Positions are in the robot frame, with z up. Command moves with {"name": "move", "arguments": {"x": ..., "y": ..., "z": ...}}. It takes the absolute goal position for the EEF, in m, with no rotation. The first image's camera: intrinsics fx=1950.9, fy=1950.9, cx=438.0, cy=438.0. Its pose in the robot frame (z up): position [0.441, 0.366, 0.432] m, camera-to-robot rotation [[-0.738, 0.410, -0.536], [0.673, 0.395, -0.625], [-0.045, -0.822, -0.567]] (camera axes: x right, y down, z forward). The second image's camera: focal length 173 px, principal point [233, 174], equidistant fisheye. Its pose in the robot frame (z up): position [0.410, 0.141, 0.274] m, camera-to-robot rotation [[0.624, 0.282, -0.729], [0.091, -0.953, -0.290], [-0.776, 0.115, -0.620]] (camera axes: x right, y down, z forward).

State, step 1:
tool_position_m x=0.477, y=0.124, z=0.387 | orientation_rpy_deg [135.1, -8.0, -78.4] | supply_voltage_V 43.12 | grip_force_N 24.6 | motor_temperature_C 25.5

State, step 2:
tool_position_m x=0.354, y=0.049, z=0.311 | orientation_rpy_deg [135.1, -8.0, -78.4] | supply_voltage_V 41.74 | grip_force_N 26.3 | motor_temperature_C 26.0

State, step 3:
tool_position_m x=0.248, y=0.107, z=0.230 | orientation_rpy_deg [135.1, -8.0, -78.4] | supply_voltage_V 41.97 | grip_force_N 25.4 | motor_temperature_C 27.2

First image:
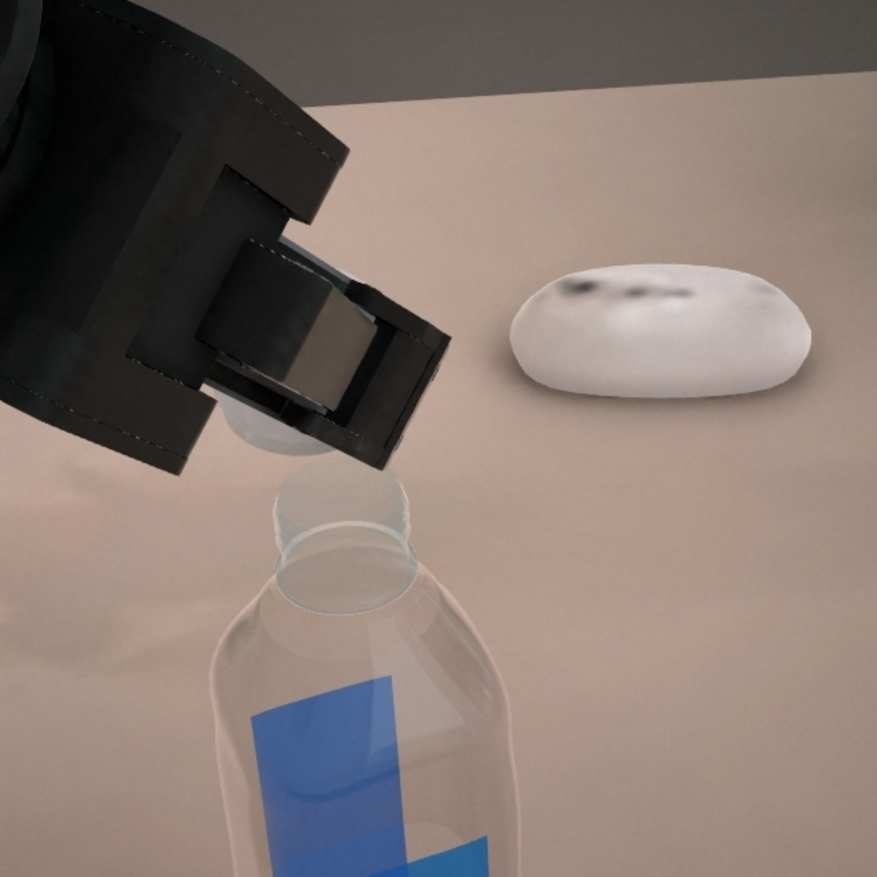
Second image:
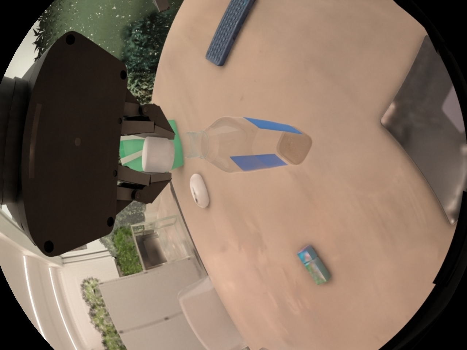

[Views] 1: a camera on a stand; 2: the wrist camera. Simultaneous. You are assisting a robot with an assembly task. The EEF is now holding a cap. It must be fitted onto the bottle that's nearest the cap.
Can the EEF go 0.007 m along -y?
{"name": "move", "arguments": {"x": 0.248, "y": 0.100, "z": 0.230}}
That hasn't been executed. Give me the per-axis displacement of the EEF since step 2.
x=-0.106, y=0.058, z=-0.081
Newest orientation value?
[135.1, -8.0, -78.4]
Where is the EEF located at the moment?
x=0.248, y=0.107, z=0.230
